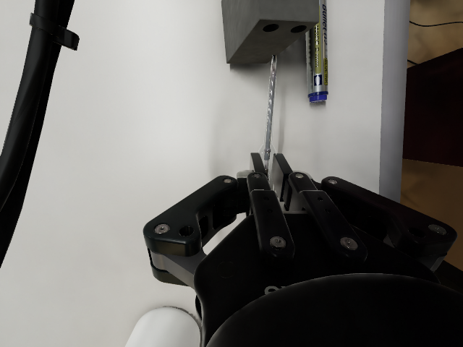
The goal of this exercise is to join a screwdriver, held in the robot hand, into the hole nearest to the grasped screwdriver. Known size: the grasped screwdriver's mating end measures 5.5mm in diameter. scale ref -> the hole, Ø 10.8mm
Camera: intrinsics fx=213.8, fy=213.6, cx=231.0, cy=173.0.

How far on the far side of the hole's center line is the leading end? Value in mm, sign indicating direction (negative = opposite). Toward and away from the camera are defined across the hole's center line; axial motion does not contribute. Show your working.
Leading end at (274, 55), hole at (270, 28)
Gap along the axis ≈ 16.2 mm
Pushed straight in, it lands at (273, 29)
Its miss has a component of 1.5 px to the far side
Scale that way ≈ 0.68 px/mm
Offset = 1.5 / 0.68 = 2.2 mm
Answer: +2.2

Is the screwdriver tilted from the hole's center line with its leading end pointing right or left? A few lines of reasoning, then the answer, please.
Leading end at (274, 55)
50 mm back along its center line: (269, 129)
If it were straight, that would be at (278, 128)
The difference has a component of 9.4 px left
At about 1.38 px/mm, that's 9.4 / 1.38 = 6.8 mm
Its tail end leans asin(6.8 / 50) = 8° that way, so its leading end points right
Answer: Right

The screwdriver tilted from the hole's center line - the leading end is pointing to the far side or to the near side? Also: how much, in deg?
4° to the near side

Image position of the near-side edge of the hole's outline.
(270, 24)

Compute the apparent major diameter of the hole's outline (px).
17

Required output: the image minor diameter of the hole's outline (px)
7

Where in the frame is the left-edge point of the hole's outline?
(262, 29)

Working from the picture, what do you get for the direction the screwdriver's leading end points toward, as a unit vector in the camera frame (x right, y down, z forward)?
[0.03, -0.96, -0.27]

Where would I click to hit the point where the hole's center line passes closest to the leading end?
(272, 54)
